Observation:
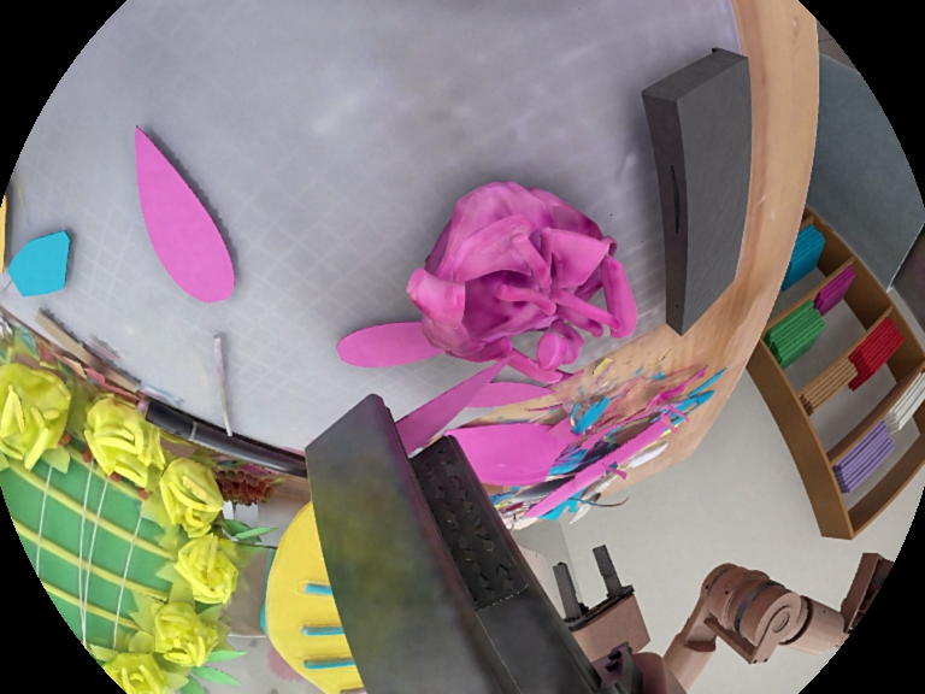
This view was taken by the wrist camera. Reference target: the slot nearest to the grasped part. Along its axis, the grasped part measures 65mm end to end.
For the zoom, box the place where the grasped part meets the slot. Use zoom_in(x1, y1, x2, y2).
zoom_in(350, 50, 830, 530)
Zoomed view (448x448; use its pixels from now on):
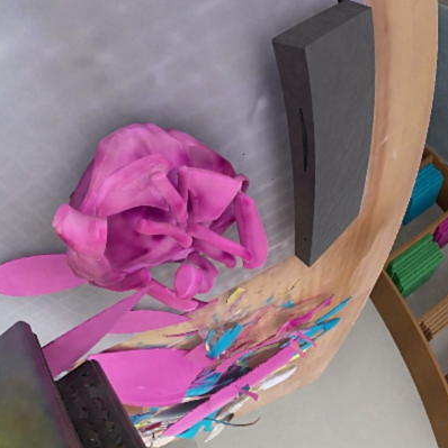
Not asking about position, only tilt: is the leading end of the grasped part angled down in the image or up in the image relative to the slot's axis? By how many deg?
down, 1 deg
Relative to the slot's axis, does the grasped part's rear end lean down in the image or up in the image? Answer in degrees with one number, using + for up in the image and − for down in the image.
1
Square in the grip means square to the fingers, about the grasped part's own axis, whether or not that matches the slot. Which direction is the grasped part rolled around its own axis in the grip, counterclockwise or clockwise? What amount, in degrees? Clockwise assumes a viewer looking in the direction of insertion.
clockwise, 14 deg
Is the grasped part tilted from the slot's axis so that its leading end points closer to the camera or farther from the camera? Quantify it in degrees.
closer, 1 deg
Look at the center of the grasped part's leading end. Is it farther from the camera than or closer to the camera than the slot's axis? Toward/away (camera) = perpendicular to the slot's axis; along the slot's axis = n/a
closer
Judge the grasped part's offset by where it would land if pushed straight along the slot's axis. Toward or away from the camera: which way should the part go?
Away from the camera
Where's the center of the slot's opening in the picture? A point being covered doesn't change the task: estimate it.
[305, 143]
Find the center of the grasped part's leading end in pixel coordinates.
[153, 283]
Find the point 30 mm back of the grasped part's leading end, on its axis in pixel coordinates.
[67, 350]
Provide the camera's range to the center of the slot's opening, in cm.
10.6 cm
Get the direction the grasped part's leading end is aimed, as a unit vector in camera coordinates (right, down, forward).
[0.77, -0.63, -0.14]
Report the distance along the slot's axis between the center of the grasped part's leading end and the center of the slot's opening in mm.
65.2 mm
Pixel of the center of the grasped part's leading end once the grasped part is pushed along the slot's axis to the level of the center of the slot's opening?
[313, 145]
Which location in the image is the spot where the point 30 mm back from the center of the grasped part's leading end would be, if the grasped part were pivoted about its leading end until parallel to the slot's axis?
[67, 351]
